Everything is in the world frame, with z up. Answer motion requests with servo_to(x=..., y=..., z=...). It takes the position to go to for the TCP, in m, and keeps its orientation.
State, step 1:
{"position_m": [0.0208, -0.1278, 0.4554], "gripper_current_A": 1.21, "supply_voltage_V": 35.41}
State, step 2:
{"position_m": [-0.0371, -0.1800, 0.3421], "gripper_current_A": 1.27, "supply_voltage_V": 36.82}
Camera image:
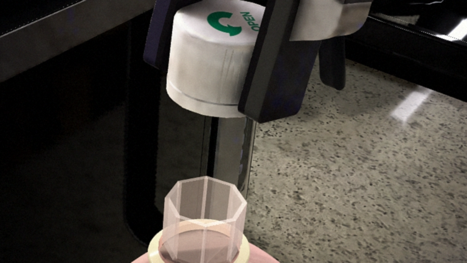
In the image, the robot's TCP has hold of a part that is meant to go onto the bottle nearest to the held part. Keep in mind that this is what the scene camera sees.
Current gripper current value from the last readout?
1.27 A
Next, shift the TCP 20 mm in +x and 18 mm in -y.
servo_to(x=-0.0171, y=-0.1980, z=0.3421)
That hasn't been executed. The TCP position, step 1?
[0.0208, -0.1278, 0.4554]
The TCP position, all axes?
[-0.0371, -0.1800, 0.3421]
